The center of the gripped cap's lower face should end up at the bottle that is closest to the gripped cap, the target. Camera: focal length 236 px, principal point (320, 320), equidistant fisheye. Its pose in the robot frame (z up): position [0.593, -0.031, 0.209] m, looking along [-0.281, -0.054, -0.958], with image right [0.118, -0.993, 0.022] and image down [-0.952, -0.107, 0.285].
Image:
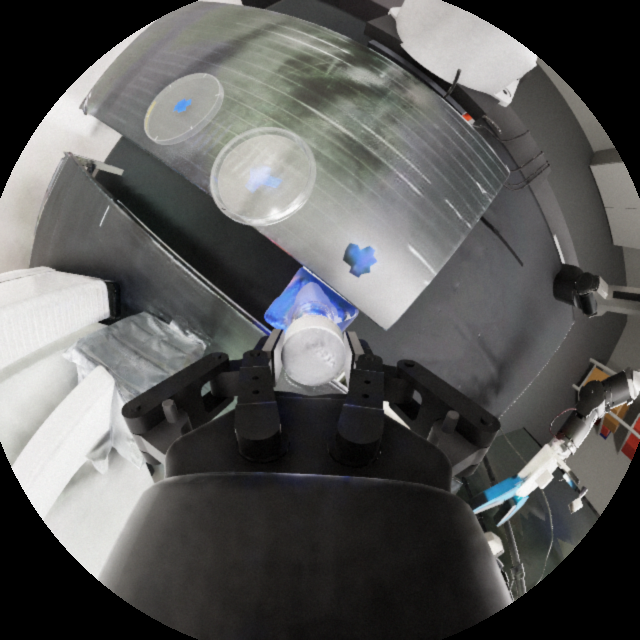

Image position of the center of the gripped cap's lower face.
(313, 343)
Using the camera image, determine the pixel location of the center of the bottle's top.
(314, 332)
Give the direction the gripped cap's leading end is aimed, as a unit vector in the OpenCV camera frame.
[-0.02, -0.30, 0.95]
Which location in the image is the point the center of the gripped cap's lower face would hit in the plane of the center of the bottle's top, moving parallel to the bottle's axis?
(313, 328)
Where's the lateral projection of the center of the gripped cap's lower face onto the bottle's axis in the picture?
(314, 347)
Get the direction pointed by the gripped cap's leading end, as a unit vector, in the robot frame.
[0.02, 0.00, -1.00]
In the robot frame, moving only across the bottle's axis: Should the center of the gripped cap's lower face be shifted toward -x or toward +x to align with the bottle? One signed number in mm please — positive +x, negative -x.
-3
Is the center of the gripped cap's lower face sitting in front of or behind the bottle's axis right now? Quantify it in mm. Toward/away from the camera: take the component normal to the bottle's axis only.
3 mm in front
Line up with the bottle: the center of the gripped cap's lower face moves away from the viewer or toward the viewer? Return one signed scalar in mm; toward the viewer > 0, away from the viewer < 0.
-3
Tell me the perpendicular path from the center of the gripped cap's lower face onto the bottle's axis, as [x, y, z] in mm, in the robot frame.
[-3.1, -0.5, 0.0]
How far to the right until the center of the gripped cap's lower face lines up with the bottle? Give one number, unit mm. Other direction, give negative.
0
